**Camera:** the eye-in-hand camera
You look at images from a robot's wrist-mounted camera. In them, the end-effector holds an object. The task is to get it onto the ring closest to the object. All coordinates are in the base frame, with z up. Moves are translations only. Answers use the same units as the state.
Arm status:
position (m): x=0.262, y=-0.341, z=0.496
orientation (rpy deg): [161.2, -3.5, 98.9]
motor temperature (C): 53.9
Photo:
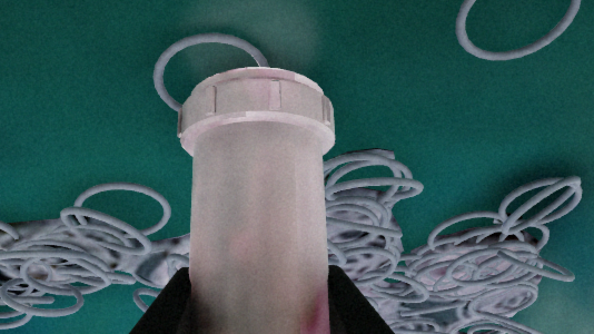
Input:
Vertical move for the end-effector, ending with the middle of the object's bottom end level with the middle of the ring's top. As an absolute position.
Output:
x=0.262, y=-0.341, z=0.490
